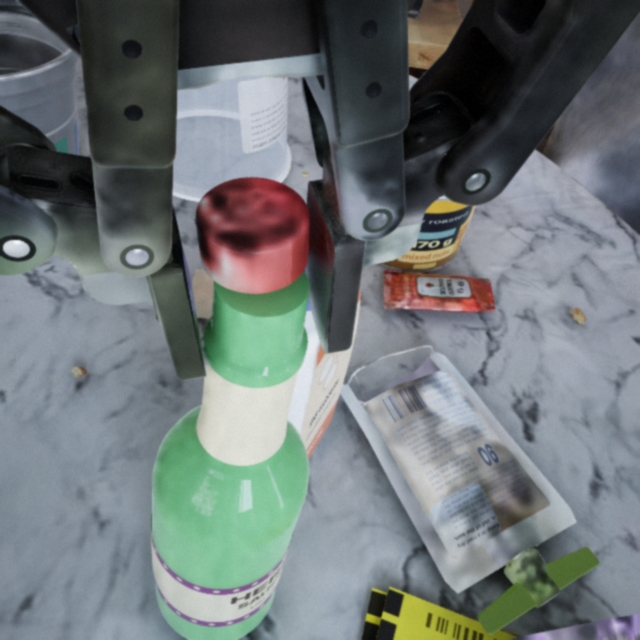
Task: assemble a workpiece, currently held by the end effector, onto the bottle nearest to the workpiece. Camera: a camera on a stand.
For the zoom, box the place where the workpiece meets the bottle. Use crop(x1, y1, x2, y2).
crop(150, 140, 360, 350)
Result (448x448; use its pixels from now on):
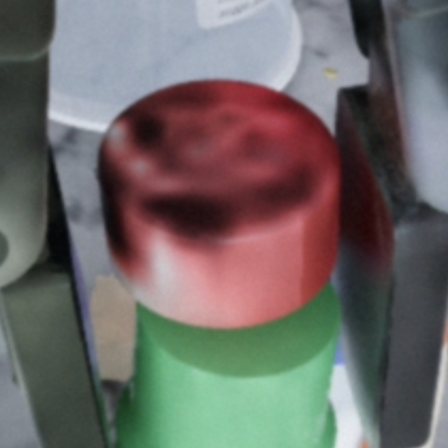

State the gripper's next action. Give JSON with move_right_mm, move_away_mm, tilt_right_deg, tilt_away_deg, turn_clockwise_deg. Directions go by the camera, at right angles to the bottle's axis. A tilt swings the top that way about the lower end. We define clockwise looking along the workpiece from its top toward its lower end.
{"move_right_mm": 2.2, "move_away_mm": -7.6, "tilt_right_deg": 4, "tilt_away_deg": 3, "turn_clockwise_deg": 0}

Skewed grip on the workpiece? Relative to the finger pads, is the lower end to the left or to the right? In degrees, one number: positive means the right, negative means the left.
-2
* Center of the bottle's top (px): (239, 302)
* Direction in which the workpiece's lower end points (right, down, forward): [-0.07, 0.64, 0.77]
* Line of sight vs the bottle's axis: 45°
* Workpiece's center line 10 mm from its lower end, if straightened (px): (228, 170)
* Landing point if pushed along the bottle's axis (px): (222, 251)
